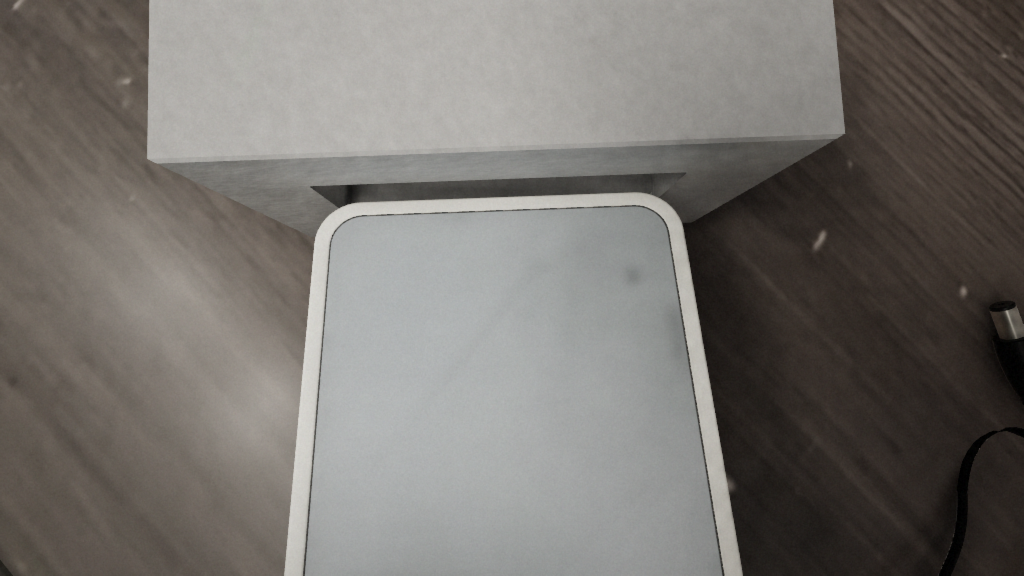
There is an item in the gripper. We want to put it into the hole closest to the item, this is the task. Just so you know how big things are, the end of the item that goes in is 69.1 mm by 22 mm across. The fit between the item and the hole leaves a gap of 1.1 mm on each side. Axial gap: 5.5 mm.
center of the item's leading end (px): (499, 221)
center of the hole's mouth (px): (500, 195)
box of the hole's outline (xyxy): [308, 172, 687, 214]
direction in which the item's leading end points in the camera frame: [-0.04, -0.94, 0.34]
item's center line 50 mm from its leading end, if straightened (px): (509, 464)
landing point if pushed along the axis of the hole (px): (498, 195)
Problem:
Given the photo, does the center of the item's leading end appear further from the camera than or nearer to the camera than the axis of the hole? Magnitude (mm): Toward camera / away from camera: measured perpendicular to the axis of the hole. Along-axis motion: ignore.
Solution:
further, 0.3 mm
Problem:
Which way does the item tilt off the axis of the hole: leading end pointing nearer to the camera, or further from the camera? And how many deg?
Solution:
further, 15°
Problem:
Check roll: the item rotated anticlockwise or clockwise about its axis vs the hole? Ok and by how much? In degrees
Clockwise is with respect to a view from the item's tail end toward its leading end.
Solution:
0°
